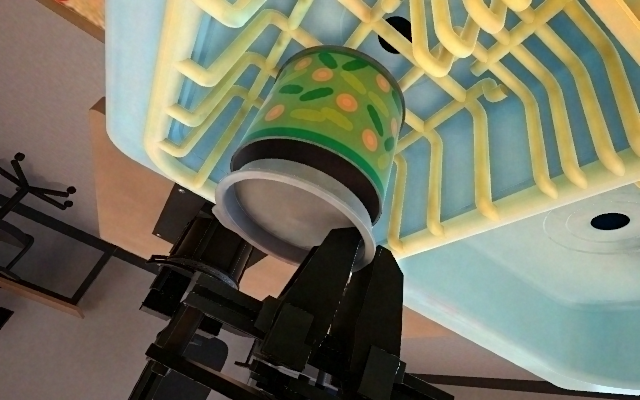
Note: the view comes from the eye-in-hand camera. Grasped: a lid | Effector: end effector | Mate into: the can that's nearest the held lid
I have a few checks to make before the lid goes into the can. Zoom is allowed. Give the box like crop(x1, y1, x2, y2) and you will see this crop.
crop(180, 30, 410, 260)
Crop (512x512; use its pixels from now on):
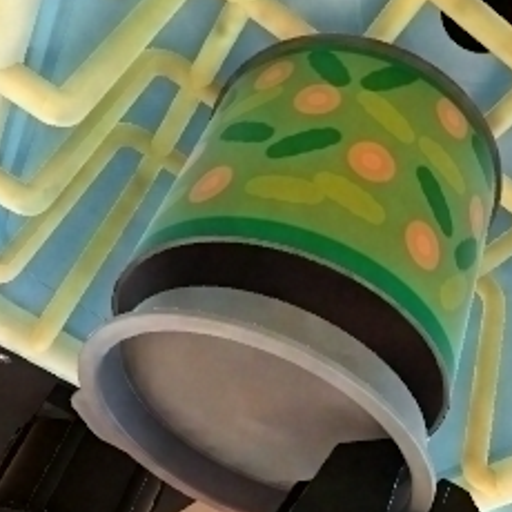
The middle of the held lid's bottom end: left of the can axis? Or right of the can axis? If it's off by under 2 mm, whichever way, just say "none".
none
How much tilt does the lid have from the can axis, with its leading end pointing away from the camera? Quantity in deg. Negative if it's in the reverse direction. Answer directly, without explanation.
1
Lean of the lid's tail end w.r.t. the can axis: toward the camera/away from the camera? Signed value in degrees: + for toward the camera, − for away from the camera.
1
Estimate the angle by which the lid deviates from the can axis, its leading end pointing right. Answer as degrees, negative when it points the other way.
3
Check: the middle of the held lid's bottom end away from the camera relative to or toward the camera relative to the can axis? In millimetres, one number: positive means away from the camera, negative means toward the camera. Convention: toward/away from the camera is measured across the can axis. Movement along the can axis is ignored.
3.9
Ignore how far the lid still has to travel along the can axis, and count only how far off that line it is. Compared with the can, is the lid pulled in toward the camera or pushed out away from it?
Pushed out
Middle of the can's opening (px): (276, 366)
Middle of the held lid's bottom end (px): (269, 402)
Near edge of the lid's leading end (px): (307, 308)
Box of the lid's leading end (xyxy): [122, 285, 426, 490]
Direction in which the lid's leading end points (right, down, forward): [0.33, -0.76, 0.56]
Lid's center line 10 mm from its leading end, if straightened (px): (252, 448)
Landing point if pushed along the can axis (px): (278, 379)
